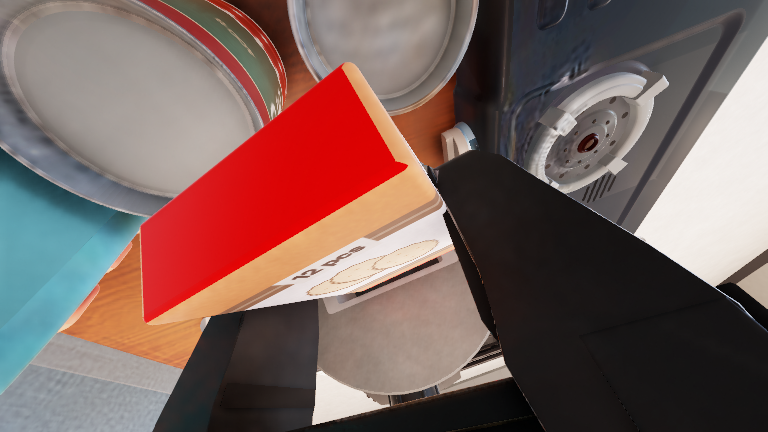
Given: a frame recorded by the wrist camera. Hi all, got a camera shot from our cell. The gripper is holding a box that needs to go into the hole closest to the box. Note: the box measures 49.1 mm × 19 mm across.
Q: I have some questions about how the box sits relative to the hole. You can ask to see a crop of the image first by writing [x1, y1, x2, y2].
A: [180, 12, 600, 432]
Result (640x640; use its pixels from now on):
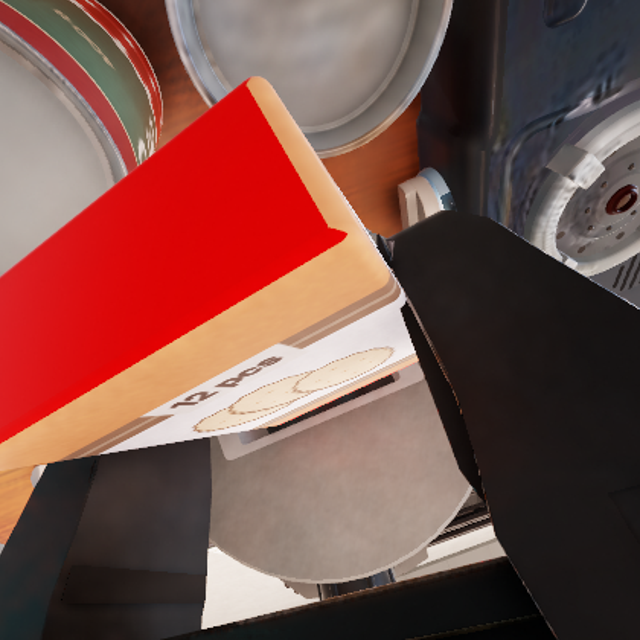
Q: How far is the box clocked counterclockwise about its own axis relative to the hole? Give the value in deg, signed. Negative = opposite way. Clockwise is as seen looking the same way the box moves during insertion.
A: 0
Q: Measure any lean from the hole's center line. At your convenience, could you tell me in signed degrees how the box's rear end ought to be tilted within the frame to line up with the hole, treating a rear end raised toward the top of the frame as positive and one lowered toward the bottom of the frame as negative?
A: +3°
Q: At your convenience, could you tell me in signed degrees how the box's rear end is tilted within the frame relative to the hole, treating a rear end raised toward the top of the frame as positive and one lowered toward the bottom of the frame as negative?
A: -3°
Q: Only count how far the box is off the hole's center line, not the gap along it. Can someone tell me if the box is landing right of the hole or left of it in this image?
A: It's landing right of it.
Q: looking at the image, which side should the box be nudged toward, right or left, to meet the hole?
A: left
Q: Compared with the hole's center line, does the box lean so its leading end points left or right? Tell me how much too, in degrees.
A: right, 13°
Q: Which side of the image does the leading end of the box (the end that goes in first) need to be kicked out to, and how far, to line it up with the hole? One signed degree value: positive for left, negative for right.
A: 13°
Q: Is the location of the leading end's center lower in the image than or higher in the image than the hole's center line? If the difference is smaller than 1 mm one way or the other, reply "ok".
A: higher
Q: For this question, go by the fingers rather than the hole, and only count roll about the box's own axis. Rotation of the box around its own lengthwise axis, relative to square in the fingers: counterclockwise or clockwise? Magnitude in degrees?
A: counterclockwise, 2°
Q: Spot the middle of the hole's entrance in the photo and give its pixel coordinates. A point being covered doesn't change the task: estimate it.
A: [305, 380]
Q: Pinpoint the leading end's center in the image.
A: [339, 358]
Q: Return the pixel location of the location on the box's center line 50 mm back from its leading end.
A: [223, 328]
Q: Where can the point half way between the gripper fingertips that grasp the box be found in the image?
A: [273, 346]
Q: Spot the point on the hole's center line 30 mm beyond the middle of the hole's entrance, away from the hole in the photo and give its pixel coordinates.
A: [276, 368]
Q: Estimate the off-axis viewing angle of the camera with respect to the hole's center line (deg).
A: 13°
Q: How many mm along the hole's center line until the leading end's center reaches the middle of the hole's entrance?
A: Hard to tell when looking along the axis: roughly 0 to 11 mm. A side view would help.
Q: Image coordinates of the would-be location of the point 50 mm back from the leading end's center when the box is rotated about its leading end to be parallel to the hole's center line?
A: [296, 304]
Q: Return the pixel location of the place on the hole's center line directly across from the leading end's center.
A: [300, 378]
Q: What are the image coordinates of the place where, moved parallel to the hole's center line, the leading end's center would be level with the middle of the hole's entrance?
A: [342, 362]
